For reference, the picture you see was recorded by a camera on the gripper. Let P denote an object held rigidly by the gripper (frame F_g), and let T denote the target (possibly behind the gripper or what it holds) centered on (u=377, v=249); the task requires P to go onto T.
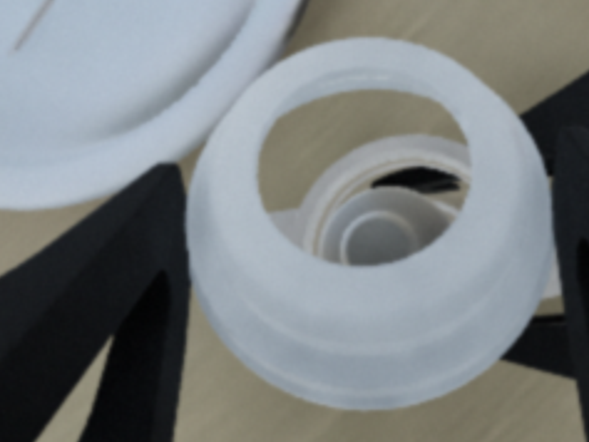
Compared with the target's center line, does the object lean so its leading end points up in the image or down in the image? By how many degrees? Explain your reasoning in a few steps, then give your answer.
Leading end at (369, 229)
20 mm back along its center line: (365, 174)
If it were straight, that would be at (353, 219)
The difference has a component of 45.8 px up in the image
At about 8.42 px/mm, that's 45.8 / 8.42 = 5.4 mm
Its back end leans asin(5.4 / 20) = 16° that way, so its leading end points down in the image
=> 16 deg down
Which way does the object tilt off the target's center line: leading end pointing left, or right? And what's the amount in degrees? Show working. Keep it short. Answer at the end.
Leading end at (369, 229)
20 mm back along its center line: (365, 174)
If it were straight, that would be at (353, 219)
The difference has a component of 11.3 px right
At about 8.51 px/mm, that's 11.3 / 8.51 = 1.3 mm
Its back end leans asin(1.3 / 20) = 4° that way, so its leading end points left
=> 4 deg left
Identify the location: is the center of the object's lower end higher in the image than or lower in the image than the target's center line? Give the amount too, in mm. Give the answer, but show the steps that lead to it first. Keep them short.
Leading end at (369, 229), target at (377, 249)
Gap along the axis ≈ 8.2 mm
Pushed straight on, it lands at (375, 233)
Its miss has a component of 15.9 px up in the image
Scale that way ≈ 6.51 px/mm
Offset = 15.9 / 6.51 = 2.4 mm
=> 2.4 mm higher
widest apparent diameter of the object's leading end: 361 px
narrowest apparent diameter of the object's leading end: 334 px
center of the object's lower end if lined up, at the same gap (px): (372, 246)
